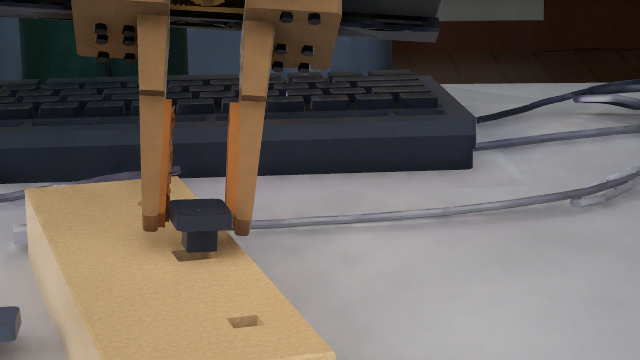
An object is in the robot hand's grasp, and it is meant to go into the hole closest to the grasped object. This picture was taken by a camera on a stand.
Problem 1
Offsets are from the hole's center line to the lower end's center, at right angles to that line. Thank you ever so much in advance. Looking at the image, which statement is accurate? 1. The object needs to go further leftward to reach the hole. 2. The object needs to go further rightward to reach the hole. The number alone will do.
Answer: 1
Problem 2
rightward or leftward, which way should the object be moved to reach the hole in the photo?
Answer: leftward
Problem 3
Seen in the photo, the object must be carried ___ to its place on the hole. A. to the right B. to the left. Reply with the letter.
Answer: B
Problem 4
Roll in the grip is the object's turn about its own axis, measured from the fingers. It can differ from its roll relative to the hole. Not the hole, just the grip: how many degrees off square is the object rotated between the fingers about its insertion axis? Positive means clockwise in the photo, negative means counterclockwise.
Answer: -12°
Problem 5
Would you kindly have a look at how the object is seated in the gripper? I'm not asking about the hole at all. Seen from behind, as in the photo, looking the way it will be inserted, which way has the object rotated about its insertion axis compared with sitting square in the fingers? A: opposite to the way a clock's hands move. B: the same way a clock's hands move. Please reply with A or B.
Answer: A
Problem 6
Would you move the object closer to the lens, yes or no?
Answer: No
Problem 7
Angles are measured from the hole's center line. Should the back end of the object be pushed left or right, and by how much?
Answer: Left, 4°
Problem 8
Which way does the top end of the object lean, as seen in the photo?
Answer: Right
